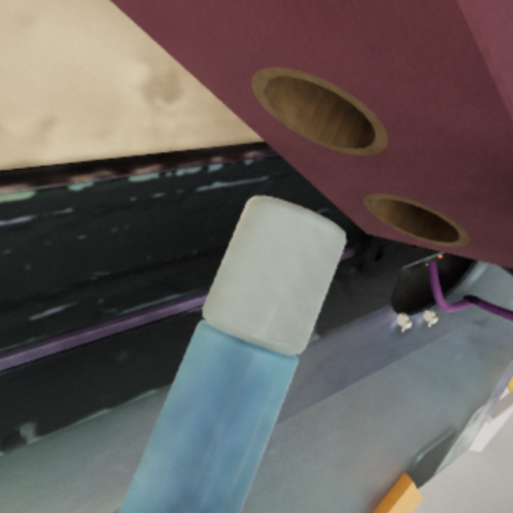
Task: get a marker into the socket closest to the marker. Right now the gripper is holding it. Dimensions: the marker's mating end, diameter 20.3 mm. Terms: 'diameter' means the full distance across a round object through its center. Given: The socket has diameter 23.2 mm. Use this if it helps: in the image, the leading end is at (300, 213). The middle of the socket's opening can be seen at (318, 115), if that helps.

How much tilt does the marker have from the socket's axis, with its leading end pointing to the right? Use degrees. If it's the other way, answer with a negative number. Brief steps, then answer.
Leading end at (300, 213)
50 mm back along its center line: (197, 470)
If it were straight, that would be at (177, 470)
The difference has a component of 19.0 px to the right
At about 5.72 px/mm, that's 19.0 / 5.72 = 3.3 mm
Its rear end leans asin(3.3 / 50) = 4° that way, so its leading end points to the left
Answer: -4
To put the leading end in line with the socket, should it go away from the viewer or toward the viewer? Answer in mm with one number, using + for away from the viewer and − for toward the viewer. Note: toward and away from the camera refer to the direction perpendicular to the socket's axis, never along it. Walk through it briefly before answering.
Leading end at (300, 213), socket at (318, 115)
Gap along the axis ≈ 17.7 mm
Pushed straight in, it lands at (337, 136)
Its miss has a component of 10.6 px away from the viewer
Scale that way ≈ 2.0 px/mm
Offset = 10.6 / 2.0 = 5.3 mm
Answer: -5.3
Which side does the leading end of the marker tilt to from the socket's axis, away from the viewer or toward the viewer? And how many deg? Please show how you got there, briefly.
If it were straight, the marker would be seen about 77° from end-on
It's seen about 81° from end-on
Its rear end leans 81 - 77 = 4° away from the viewer, so its leading end points toward the viewer
Answer: Toward, 4 deg
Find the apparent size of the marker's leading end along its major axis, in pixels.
105 px
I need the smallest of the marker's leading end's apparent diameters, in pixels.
16 px
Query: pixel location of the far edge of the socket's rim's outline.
(310, 135)
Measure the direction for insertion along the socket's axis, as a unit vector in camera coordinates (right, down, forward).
[0.41, -0.88, 0.24]
